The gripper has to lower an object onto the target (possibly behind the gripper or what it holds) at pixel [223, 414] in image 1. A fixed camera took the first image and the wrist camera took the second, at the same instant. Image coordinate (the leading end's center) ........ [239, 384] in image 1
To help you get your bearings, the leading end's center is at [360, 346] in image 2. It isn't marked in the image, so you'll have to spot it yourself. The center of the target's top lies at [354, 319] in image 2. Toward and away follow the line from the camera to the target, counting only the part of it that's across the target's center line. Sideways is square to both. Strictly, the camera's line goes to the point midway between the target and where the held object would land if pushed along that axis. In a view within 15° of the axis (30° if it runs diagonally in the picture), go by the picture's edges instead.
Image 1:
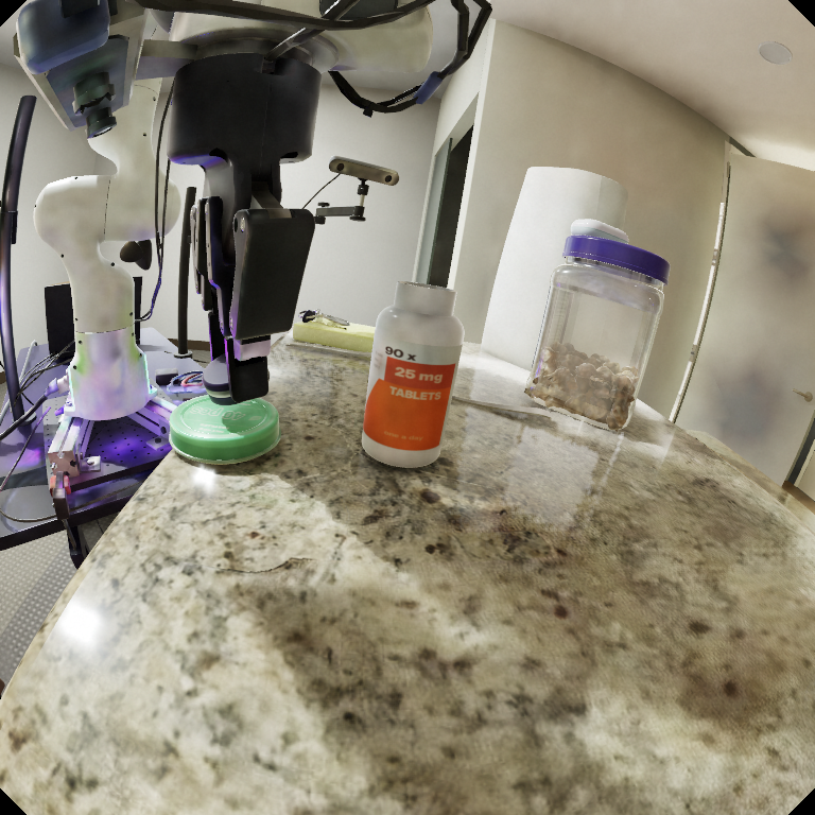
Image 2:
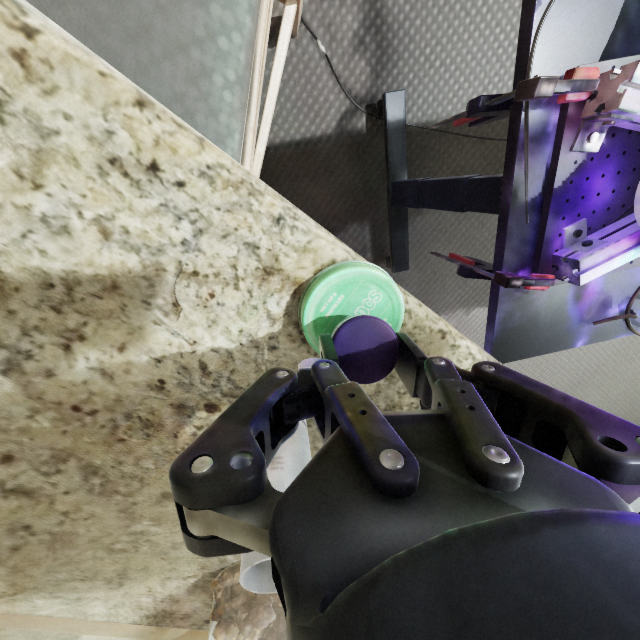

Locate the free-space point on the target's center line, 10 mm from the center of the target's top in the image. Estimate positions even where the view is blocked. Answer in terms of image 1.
[223, 399]
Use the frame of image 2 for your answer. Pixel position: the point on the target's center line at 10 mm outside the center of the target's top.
[358, 325]
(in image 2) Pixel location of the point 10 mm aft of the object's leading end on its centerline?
[364, 349]
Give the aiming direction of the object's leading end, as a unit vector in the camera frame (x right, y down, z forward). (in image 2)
[-0.05, -0.06, 1.00]
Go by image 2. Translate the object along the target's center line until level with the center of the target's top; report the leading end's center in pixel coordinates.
[353, 333]
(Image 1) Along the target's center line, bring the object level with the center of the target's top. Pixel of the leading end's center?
[239, 412]
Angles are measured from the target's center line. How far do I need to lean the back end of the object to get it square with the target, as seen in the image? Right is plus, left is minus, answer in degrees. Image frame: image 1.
19.4°
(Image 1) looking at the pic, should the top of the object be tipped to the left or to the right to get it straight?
right
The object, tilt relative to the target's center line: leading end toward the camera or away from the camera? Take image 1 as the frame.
away
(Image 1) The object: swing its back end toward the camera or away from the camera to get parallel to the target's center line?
away
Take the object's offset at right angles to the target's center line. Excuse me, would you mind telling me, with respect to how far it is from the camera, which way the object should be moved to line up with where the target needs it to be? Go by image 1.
Nearer the camera
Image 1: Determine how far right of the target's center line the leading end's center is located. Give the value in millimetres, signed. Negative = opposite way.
10.1
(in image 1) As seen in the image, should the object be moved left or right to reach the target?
Left
